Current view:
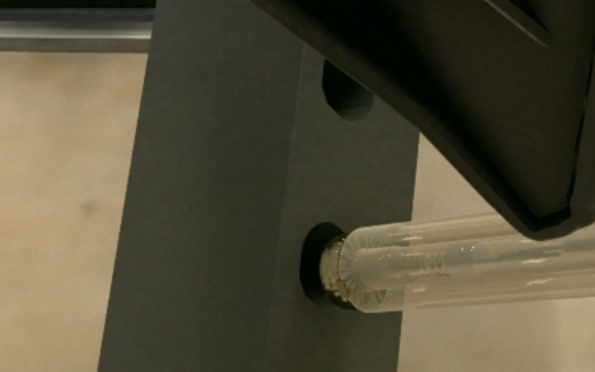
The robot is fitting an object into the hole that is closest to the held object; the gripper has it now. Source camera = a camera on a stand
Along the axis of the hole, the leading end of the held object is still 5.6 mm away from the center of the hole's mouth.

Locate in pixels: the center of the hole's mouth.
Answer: (327, 266)

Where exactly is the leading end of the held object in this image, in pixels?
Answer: (337, 273)

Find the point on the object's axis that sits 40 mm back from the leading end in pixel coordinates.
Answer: (546, 251)

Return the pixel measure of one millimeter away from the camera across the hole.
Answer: 3.5

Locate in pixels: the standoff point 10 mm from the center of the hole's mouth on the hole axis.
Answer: (373, 263)

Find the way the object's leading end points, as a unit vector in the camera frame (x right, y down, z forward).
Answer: [-0.73, 0.12, 0.68]

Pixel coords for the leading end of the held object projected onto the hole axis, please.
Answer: (352, 265)

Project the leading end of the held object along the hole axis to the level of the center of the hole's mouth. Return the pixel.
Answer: (312, 274)

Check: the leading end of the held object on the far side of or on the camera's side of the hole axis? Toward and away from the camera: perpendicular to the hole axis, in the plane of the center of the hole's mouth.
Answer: Camera's side

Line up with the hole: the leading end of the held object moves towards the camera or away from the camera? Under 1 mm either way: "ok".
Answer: Away

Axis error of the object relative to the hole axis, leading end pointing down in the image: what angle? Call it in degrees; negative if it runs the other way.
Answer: 2

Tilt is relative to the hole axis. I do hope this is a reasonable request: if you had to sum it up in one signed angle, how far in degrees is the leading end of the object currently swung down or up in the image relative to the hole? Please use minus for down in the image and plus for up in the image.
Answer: -2°
